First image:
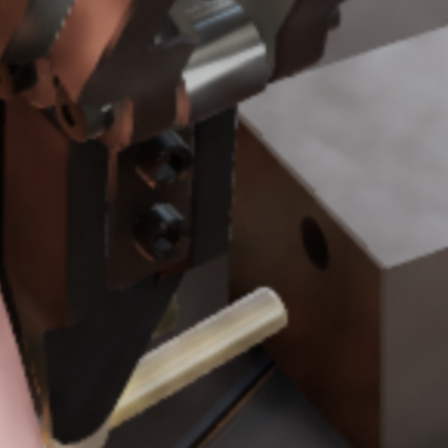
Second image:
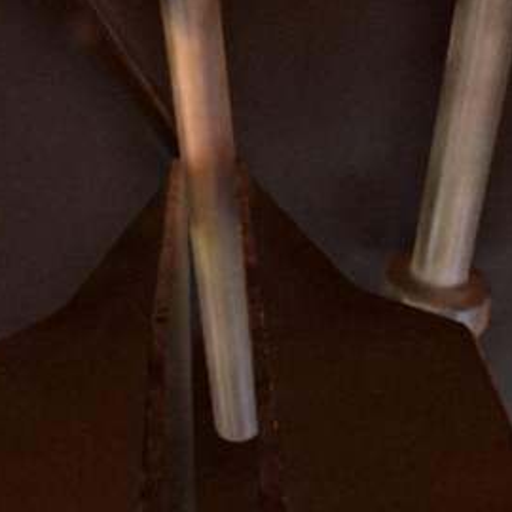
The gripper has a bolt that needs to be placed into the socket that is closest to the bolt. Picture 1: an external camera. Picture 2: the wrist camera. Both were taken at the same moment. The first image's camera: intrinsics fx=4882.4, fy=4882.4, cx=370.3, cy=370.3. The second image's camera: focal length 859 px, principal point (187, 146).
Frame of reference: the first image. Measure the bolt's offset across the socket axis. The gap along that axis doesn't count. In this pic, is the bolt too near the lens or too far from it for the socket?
Too near
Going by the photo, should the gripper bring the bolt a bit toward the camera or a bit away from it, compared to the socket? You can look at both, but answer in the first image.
A bit away from the camera, 1.8 mm.
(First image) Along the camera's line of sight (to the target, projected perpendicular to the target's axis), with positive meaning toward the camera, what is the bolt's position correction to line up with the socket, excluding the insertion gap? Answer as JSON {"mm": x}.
{"mm": -1.8}
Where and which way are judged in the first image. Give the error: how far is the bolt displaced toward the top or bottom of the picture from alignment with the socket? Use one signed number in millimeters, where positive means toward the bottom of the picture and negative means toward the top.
+5.1 mm
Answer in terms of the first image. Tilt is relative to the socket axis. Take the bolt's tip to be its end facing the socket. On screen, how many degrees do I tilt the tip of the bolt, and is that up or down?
11°, down
